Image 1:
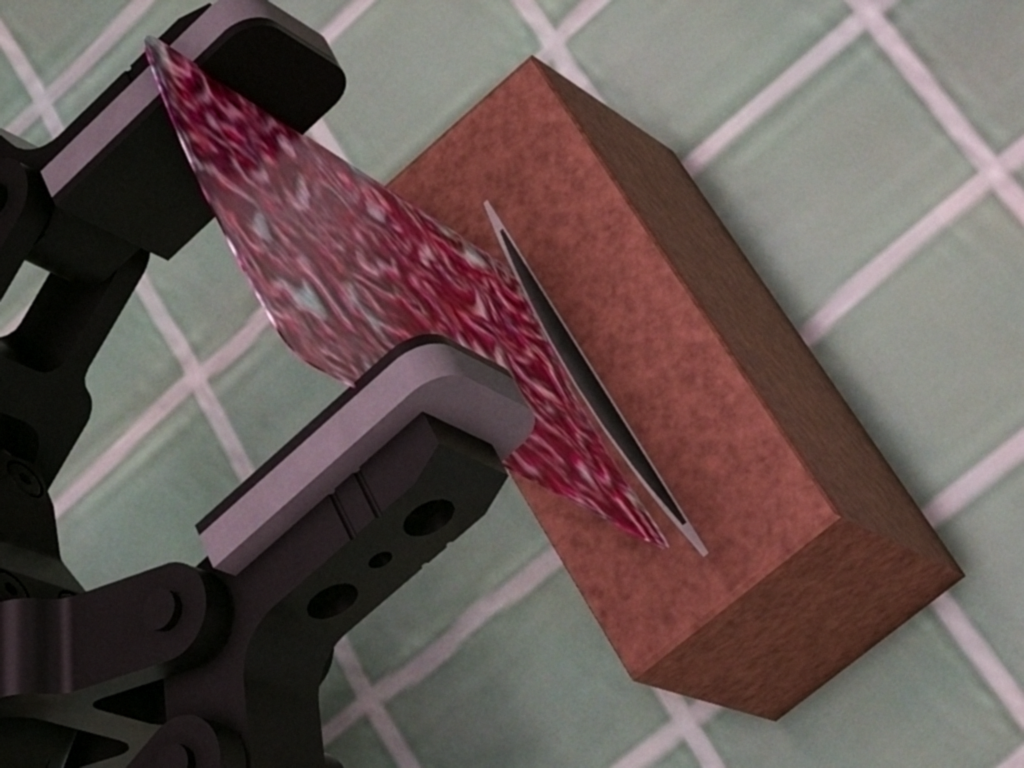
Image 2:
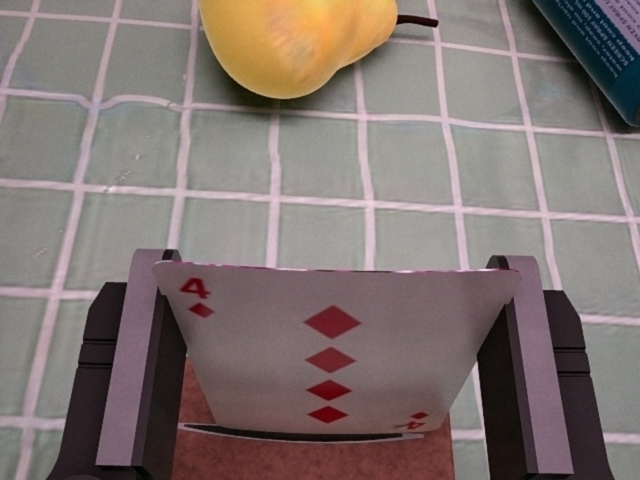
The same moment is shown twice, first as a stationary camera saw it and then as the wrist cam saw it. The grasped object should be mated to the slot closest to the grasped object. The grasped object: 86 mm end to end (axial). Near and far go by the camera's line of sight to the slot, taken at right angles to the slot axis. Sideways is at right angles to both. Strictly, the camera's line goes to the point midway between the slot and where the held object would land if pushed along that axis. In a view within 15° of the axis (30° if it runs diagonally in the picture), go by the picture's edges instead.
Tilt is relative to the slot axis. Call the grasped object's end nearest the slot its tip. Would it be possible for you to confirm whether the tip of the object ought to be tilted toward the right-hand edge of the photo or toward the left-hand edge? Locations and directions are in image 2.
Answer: It ought to be tilted toward the left-hand edge.
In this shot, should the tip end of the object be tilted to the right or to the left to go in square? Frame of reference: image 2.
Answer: It should be tilted to the left.
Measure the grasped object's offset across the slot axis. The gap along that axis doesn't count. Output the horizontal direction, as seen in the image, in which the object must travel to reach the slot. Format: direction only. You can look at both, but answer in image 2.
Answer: left
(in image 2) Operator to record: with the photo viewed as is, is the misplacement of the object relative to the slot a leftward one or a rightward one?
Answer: Rightward
